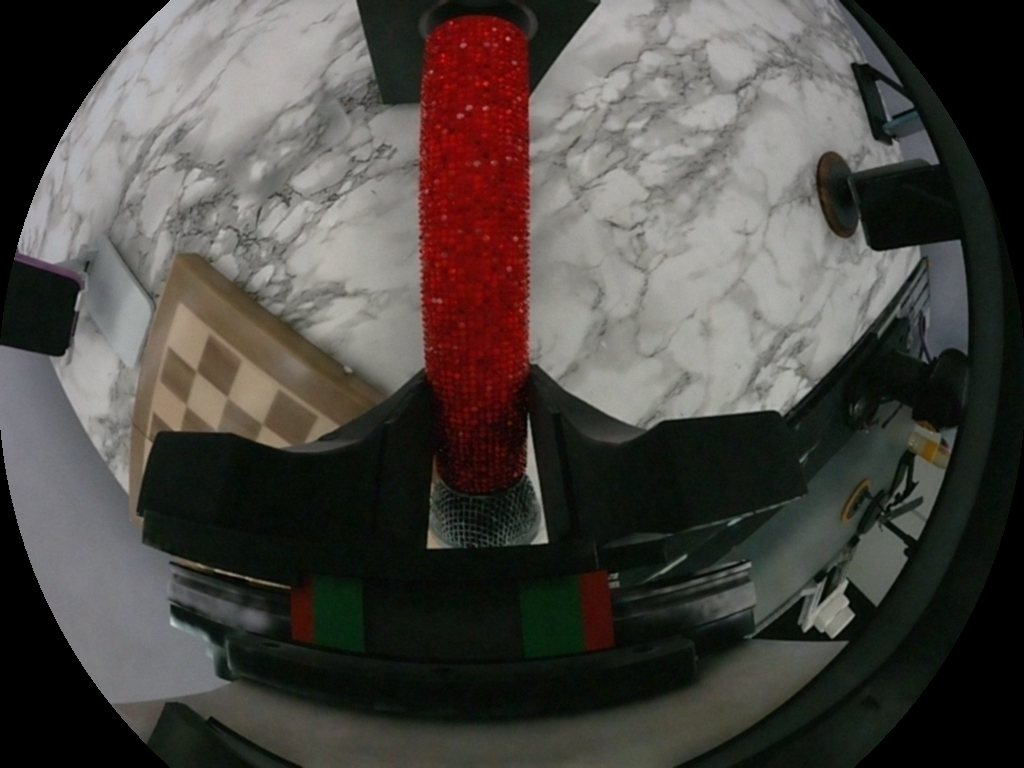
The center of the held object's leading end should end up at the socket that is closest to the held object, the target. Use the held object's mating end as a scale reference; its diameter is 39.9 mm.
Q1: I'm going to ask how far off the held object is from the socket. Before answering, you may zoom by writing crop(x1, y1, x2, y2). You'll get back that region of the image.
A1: crop(240, 0, 780, 540)
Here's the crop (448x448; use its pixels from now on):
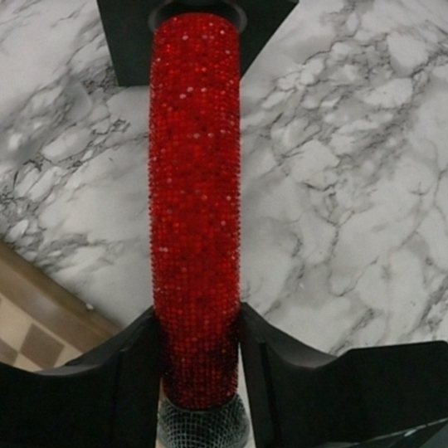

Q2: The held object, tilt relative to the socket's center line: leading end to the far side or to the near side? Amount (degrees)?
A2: 0.9° to the near side

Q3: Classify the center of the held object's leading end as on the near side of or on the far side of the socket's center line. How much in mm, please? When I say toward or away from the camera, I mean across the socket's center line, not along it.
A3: 2 mm to the near side

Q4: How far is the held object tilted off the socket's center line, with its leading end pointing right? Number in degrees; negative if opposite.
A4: -0.4
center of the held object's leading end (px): (196, 33)
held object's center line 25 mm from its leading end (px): (195, 73)
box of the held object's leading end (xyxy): [155, 11, 236, 51]
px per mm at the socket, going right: 2.1
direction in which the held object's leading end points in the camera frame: [0.00, -0.94, -0.34]
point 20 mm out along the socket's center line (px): (196, 52)
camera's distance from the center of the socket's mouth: 16.8 cm
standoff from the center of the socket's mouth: 9 mm
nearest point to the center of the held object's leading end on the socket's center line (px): (196, 35)
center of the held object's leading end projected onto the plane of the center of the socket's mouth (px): (196, 20)
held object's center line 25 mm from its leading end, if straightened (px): (194, 73)
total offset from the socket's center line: 2 mm
